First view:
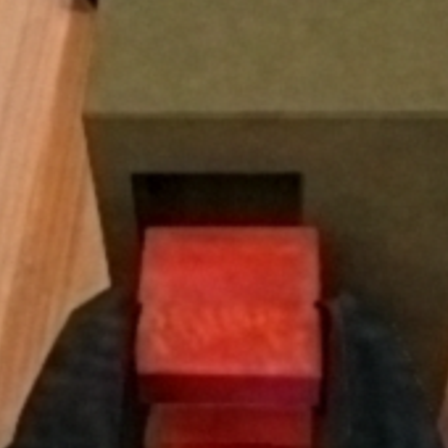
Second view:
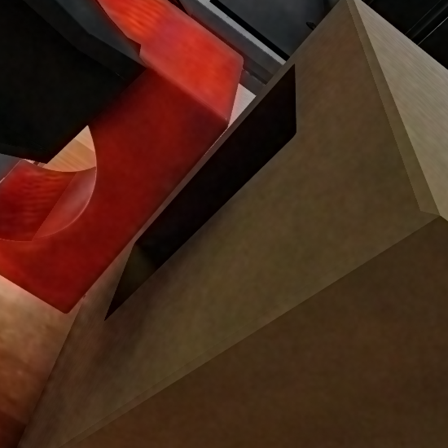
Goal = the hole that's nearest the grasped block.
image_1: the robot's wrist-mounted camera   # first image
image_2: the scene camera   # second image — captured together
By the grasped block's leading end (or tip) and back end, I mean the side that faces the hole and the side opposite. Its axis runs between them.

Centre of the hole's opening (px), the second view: (188, 206)
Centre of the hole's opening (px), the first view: (221, 286)
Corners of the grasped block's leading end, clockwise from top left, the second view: (246, 58), (232, 124), (66, 316), (103, 240)
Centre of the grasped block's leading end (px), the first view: (235, 330)
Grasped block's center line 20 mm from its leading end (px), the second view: (66, 148)
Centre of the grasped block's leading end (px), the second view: (147, 201)
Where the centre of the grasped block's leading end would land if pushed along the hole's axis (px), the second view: (178, 222)
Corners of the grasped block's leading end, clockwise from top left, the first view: (145, 223), (318, 224), (307, 415), (171, 414)
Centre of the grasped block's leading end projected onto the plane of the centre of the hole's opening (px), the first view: (236, 296)
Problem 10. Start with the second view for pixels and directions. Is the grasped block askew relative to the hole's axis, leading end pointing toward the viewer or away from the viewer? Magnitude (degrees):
Toward, 1 deg
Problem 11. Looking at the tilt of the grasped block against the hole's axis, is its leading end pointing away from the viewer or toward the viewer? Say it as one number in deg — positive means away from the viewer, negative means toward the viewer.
-1
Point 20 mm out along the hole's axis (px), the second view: (110, 154)
